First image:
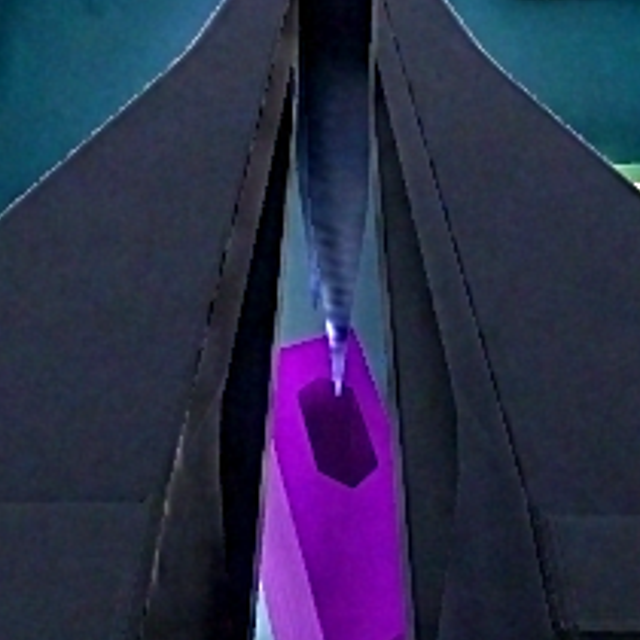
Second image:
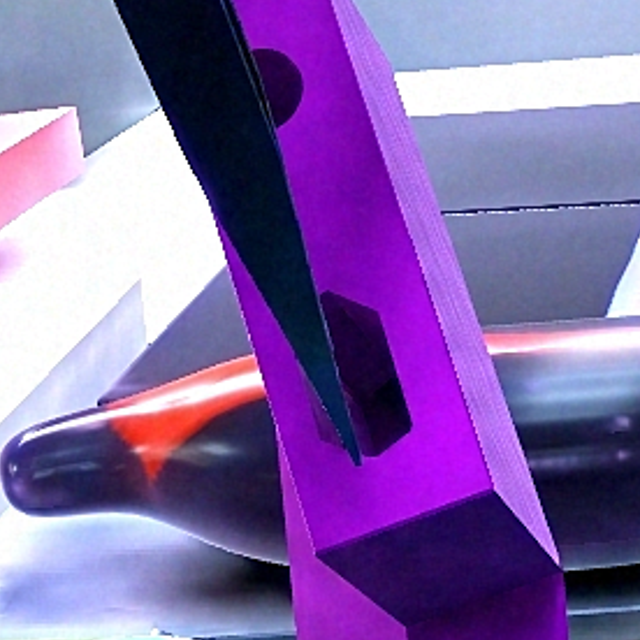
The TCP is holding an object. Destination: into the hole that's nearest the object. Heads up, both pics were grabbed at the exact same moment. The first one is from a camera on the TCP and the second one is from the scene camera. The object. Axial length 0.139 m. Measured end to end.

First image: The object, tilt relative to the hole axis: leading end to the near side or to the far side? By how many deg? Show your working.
If it were straight, the object would be seen about 39° from end-on
It's seen about 23° from end-on
Its tail end leans 39 - 23 = 16° to the near side, so its leading end points to the far side
Final answer: 16° to the far side

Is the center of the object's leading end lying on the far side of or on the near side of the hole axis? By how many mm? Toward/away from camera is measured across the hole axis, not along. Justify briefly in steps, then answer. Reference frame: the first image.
The first image: leading end at (326, 347), hole at (336, 429)
The second image: leading end at (344, 406), hole at (348, 373)
Let g be the gap along the axis, d the offset away from the first image's camera, and s the offset to the right in the first image
s ≈ -2.2 mm
In the first image it looks 10.7 mm out along the axis: 0.58 g + 0.81 d + 0.01 s = 10.7
In the second image it looks -2.1 mm out along the axis: 0.34 g - 0.68 d + 0.65 s = -2.1
Solving: g = 10.1 mm, d = 6.0 mm
Final answer: 6.0 mm to the far side
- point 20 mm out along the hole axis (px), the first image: (340, 336)
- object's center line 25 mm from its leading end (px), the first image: (328, 269)
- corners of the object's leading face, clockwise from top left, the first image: (311, 306), (317, 304), (341, 392), (335, 394)
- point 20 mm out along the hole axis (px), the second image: (301, 321)
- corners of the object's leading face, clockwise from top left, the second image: (323, 350), (333, 347), (365, 464), (355, 467)
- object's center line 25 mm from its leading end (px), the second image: (288, 271)
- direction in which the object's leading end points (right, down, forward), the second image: [0.20, 0.57, 0.80]
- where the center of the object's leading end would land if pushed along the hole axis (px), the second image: (366, 430)
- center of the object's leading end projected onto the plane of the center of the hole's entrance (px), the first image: (324, 392)
